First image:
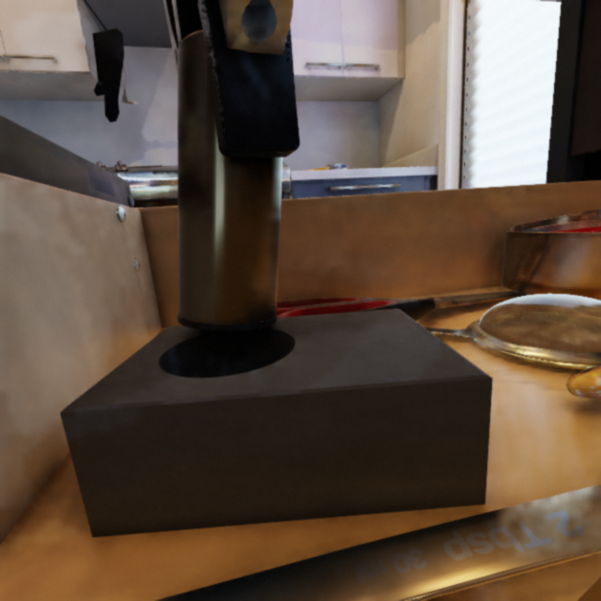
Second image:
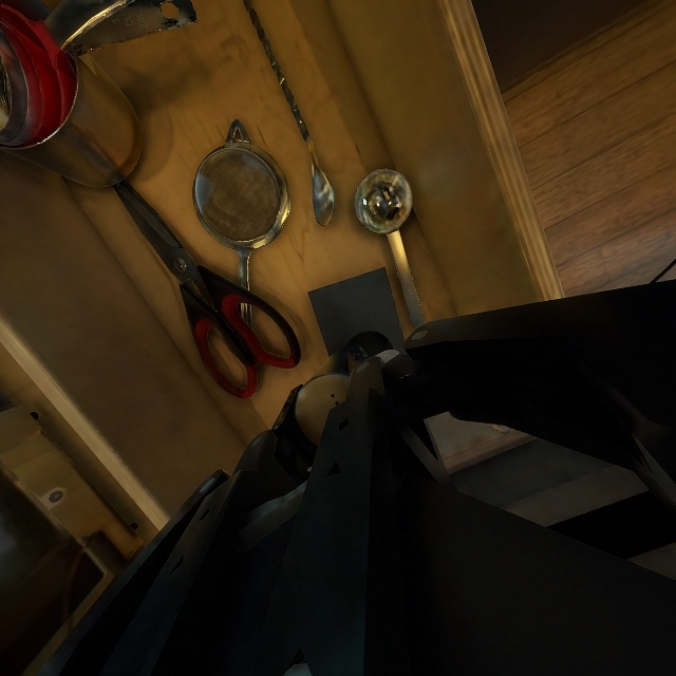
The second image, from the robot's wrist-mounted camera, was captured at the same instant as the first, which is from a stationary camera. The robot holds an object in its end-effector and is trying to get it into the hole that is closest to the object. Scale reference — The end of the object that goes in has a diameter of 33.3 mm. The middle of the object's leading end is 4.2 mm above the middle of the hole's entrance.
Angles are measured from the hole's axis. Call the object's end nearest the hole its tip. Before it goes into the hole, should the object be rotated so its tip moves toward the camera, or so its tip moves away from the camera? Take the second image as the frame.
It should be rotated so its tip moves toward the camera.
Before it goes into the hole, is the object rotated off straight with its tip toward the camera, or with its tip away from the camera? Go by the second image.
It's rotated with its tip away from the camera.
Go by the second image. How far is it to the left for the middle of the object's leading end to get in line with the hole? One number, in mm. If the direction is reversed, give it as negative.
-17.0
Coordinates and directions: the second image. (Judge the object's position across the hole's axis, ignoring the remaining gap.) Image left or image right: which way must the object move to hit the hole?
Image right
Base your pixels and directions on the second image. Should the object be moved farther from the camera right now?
No
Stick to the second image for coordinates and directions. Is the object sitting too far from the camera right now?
Yes
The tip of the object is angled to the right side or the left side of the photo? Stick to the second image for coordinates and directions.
It is angled to the right side.
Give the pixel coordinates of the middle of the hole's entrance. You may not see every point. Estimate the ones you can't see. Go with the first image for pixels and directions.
(229, 347)
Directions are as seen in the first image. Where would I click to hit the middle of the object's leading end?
(228, 319)
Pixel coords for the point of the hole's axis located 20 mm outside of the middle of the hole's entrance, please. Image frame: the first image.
(221, 280)
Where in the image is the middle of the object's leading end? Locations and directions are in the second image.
(349, 366)
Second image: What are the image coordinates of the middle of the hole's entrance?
(368, 355)
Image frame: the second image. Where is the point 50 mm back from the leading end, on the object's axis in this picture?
(343, 388)
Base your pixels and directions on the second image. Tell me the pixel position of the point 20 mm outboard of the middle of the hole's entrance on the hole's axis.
(372, 363)
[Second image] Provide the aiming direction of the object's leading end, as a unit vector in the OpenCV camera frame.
[0.12, -0.09, 0.99]
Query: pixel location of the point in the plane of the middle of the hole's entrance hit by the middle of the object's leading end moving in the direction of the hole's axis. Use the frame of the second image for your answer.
(349, 365)
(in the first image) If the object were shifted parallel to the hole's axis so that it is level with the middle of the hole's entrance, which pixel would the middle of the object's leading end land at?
(230, 330)
